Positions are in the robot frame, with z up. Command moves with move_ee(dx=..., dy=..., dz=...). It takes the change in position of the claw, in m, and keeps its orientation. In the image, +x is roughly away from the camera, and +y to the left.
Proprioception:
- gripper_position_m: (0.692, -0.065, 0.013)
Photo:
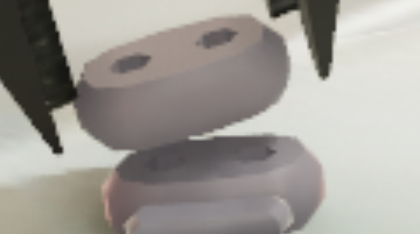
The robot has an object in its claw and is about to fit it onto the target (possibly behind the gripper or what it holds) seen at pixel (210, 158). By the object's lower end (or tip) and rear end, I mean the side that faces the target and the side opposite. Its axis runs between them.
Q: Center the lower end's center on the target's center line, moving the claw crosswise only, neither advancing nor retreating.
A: move_ee(dx=-0.006, dy=-0.002, dz=0.000)
